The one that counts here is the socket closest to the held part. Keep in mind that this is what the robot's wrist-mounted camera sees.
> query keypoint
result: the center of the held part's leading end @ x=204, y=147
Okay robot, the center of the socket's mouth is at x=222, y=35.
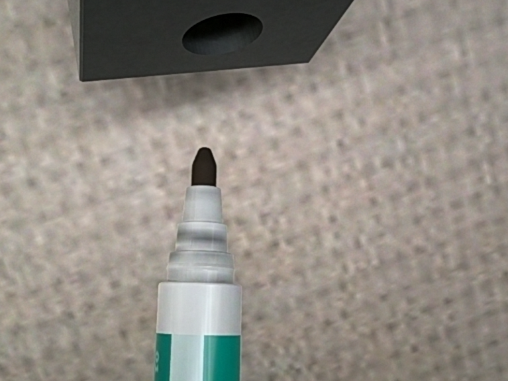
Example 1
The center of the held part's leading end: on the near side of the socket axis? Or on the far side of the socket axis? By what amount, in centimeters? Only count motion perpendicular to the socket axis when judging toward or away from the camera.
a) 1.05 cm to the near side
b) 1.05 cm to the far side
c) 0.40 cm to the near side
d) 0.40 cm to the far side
d
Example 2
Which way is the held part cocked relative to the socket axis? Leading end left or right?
Right
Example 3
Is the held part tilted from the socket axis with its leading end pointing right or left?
Right
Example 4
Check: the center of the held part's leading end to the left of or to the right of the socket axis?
Left
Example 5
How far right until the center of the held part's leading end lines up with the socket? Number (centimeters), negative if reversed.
0.80
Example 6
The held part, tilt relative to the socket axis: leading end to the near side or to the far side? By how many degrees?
Near side, 2°
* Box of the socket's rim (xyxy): [182, 13, 262, 55]
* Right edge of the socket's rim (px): x=262, y=26
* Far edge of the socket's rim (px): x=225, y=53
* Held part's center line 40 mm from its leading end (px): x=197, y=357
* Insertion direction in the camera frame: [-0.19, -0.95, 0.26]
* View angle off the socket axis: 63°
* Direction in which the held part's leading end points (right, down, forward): [0.03, -0.98, 0.21]
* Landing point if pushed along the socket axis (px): x=186, y=52
